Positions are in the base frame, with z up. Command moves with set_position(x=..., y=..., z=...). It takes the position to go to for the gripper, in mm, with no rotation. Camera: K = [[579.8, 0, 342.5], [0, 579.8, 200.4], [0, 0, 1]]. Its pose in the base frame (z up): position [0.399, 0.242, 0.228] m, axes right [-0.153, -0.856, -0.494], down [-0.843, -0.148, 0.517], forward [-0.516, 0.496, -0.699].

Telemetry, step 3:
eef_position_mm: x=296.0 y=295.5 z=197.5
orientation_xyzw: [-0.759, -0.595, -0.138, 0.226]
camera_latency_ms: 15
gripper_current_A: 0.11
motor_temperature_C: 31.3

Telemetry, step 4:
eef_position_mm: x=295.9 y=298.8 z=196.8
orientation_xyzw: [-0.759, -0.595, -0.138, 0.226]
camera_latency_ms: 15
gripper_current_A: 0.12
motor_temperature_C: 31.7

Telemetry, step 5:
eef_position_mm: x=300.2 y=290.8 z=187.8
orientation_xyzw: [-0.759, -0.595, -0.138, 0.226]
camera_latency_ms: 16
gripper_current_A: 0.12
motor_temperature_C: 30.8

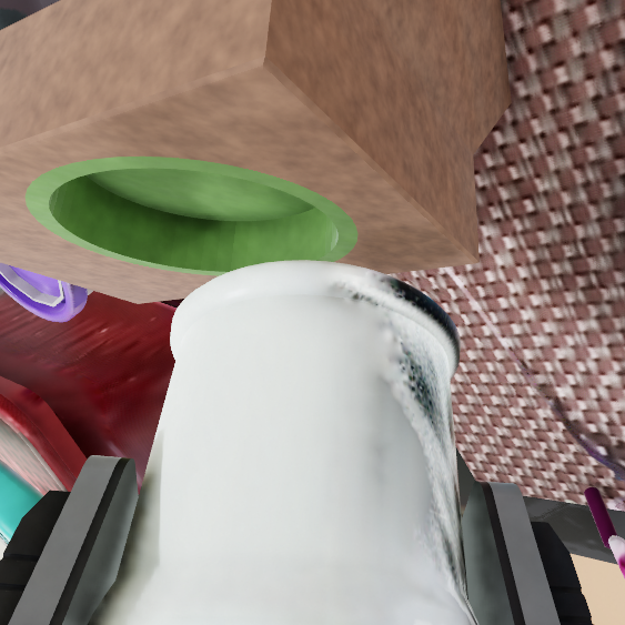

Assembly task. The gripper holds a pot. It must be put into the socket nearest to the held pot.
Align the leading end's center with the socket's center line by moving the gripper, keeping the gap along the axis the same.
set_position(x=308.7, y=314.8, z=203.2)
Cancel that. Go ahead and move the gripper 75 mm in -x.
set_position(x=225.2, y=290.8, z=187.8)
